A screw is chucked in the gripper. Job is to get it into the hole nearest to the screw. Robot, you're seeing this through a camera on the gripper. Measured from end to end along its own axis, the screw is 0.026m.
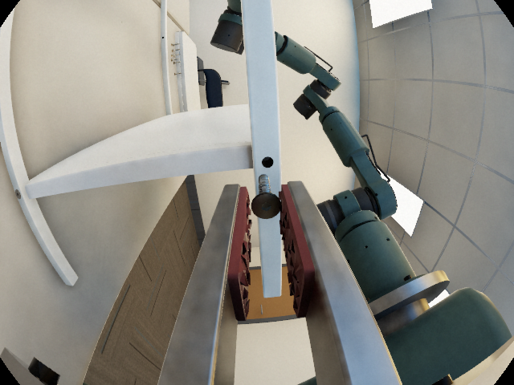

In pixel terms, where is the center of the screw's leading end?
[263, 178]
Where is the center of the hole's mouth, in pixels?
[267, 162]
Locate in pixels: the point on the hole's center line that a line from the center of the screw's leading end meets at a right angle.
[272, 176]
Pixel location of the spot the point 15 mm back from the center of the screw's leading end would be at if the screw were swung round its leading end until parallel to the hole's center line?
[267, 193]
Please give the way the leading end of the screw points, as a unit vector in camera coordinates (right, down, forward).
[-0.01, -0.43, 0.90]
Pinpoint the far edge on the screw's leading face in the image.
[265, 183]
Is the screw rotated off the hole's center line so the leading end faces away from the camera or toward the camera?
Away
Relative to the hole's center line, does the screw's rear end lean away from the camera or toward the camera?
Toward
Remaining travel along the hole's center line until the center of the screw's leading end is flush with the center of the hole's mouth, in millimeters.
21 mm
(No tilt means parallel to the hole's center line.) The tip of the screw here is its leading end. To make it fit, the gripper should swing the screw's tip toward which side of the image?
Left
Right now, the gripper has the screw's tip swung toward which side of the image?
Right
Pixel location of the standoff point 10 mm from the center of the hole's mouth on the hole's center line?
[269, 168]
